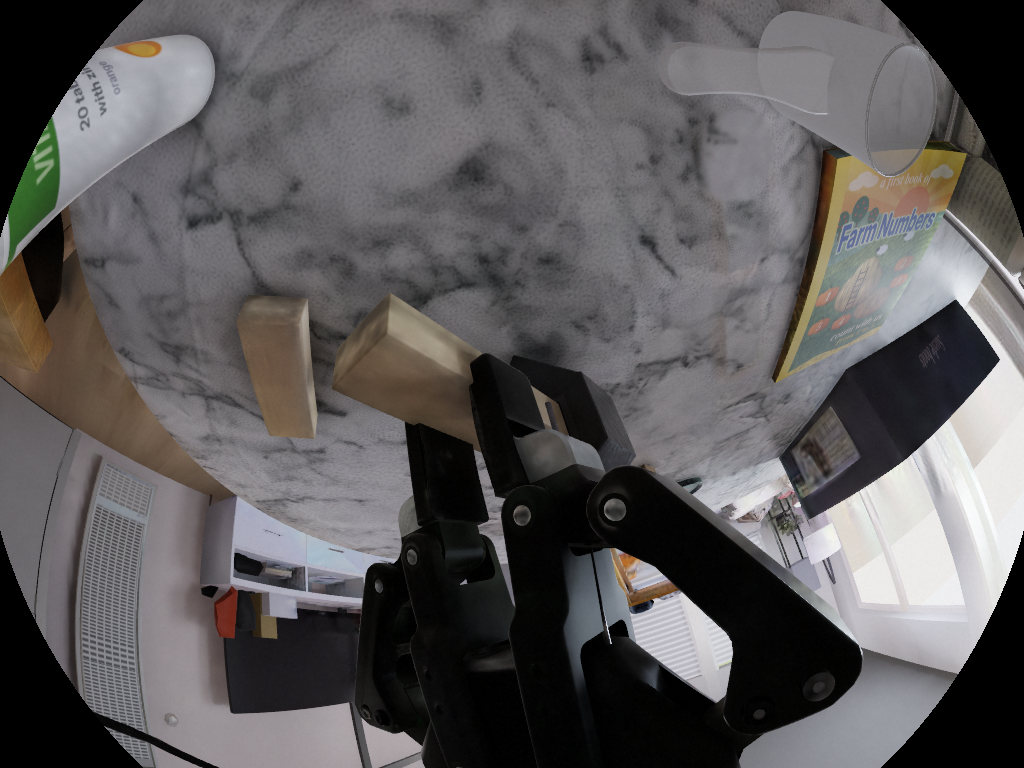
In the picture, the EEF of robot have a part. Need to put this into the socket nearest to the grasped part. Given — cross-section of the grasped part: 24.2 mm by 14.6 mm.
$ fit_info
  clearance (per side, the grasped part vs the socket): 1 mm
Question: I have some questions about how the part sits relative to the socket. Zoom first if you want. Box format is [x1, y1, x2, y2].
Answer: [260, 250, 620, 610]
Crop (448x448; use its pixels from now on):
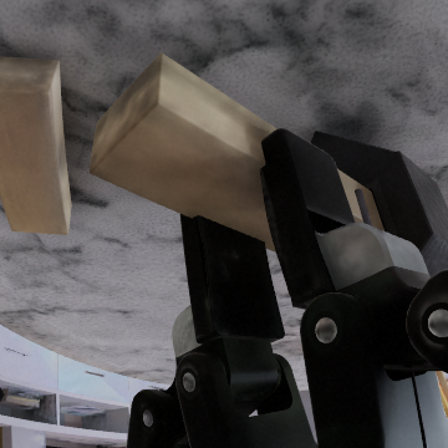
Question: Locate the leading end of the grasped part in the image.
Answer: (345, 230)
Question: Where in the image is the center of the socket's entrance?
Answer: (344, 230)
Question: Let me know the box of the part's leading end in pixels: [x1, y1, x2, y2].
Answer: [309, 190, 385, 269]
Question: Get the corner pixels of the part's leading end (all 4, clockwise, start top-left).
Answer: (309, 228), (371, 190), (385, 232), (318, 269)
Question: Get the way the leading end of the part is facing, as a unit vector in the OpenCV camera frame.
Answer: [0.62, 0.39, 0.68]
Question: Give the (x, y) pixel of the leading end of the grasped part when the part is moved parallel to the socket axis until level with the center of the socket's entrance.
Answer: (351, 233)
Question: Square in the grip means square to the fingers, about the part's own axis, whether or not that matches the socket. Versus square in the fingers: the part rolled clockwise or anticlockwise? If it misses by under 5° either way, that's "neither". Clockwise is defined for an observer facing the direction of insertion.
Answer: neither
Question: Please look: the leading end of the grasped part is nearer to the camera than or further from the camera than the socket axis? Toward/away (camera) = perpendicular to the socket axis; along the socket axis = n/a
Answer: Nearer
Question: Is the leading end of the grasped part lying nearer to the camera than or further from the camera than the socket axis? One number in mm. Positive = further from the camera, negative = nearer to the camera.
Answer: -3.0
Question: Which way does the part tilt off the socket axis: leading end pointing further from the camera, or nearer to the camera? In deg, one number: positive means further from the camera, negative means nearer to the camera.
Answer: -1
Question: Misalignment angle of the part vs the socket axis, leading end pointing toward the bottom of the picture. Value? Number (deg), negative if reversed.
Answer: 1
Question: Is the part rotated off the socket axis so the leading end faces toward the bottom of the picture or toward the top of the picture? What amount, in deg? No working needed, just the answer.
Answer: Down, 1°
